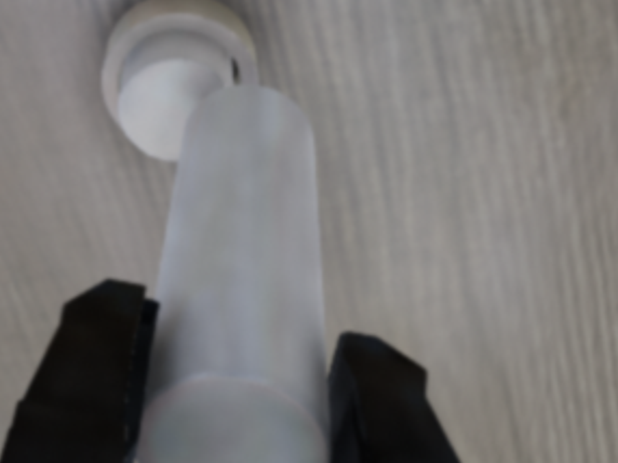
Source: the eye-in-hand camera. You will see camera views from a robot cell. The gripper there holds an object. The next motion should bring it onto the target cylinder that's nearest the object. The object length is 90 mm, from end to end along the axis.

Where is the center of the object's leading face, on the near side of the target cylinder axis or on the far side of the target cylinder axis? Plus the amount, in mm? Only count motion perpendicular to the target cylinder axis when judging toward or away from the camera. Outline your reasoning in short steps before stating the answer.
Leading end at (247, 141), target cylinder at (176, 112)
Gap along the axis ≈ 18.5 mm
Pushed straight on, it lands at (244, 102)
Its miss has a component of 8.6 px to the near side
Scale that way ≈ 3.61 px/mm
Offset = 8.6 / 3.61 = 2.4 mm
Answer: Near side, 2.4 mm

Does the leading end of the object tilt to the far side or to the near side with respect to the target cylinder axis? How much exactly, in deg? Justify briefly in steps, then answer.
Leading end at (247, 141)
50 mm back along its center line: (240, 281)
If it were straight, that would be at (259, 281)
The difference has a component of 0.1 px to the far side
At about 4.5 px/mm, that's 0.1 / 4.5 = 0.0 mm
Its tail end leans asin(0.0 / 50) = 0° that way
Answer: 0 deg

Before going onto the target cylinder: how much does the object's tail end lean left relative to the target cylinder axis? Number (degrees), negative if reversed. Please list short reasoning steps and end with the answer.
Leading end at (247, 141)
50 mm back along its center line: (240, 281)
If it were straight, that would be at (259, 281)
The difference has a component of 19.1 px left
At about 5.49 px/mm, that's 19.1 / 5.49 = 3.5 mm
Its tail end leans asin(3.5 / 50) = 4° that way, so its leading end points right
Answer: 4

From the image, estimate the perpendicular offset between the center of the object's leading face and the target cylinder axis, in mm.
16.9 mm
